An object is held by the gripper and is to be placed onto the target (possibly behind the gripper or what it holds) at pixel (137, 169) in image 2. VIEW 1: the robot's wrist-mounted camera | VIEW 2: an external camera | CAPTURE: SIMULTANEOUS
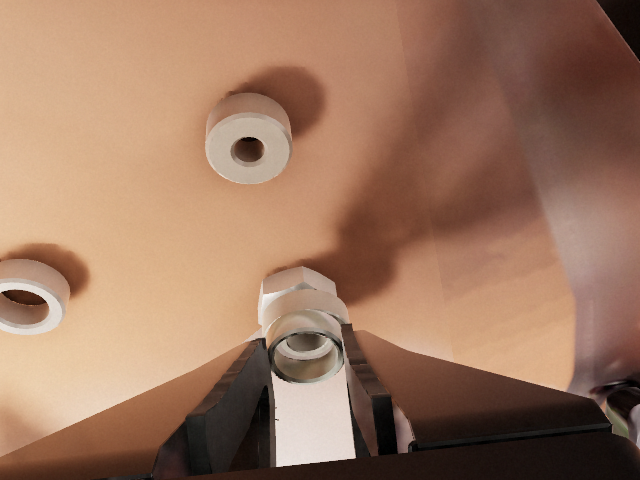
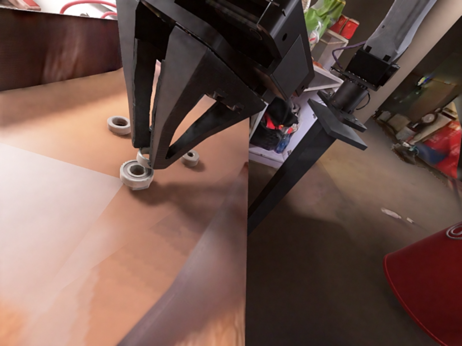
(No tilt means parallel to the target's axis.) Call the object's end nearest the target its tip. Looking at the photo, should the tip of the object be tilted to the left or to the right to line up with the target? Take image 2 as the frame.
To the right.

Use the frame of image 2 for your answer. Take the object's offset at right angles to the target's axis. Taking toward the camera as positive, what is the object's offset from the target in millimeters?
-5 mm

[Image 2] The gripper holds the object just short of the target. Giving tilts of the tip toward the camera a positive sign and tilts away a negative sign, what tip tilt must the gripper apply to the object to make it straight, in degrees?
-5°

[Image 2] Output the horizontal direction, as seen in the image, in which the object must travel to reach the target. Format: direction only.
left

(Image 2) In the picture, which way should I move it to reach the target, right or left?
left
